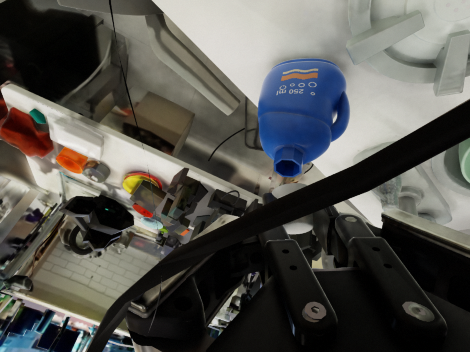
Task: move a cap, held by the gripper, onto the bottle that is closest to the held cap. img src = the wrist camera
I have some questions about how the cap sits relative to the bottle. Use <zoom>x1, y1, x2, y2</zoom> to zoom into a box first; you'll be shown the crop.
<zoom>220, 110, 350, 240</zoom>
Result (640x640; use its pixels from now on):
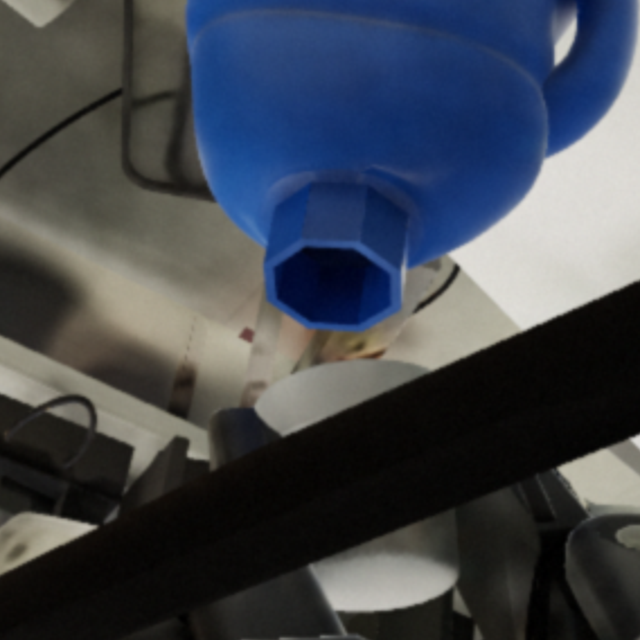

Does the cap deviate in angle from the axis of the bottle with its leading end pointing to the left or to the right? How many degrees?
14° left

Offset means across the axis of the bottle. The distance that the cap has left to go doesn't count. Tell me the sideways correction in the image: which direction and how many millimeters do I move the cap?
Left, 5 mm

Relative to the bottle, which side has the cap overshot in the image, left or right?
Right

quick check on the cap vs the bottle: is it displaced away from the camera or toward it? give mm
toward the camera, 5 mm

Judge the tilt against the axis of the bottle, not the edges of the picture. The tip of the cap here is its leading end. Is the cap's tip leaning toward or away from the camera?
It's leaning toward the camera.

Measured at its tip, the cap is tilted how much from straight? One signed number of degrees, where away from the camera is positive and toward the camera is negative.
-9°

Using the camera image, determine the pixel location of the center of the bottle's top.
(332, 287)

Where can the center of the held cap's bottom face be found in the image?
(354, 405)

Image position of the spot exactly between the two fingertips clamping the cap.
(350, 467)

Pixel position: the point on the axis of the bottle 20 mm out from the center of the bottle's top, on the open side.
(313, 402)

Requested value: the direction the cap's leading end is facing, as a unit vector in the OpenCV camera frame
[-0.01, -0.86, 0.52]

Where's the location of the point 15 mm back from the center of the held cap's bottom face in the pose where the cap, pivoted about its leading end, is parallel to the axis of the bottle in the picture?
(340, 507)

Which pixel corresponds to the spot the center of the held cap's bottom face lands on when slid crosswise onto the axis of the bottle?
(310, 420)

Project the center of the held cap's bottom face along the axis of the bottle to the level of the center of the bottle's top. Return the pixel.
(372, 270)

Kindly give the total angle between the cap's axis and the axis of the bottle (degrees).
16
